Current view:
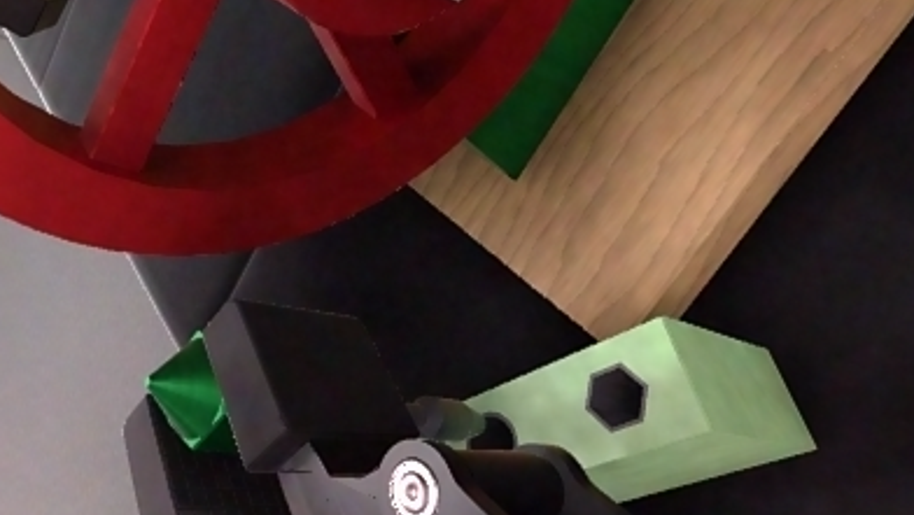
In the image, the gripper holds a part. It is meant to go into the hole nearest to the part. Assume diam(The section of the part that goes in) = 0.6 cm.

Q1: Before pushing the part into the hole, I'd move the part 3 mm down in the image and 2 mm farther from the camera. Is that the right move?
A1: Yes. It's already straight, so go ahead.
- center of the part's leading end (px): [478, 423]
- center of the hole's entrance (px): [491, 443]
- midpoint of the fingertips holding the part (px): [236, 379]
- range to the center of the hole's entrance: 13.0 cm
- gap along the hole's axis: 6 mm
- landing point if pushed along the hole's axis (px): [503, 427]
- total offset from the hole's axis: 3 mm
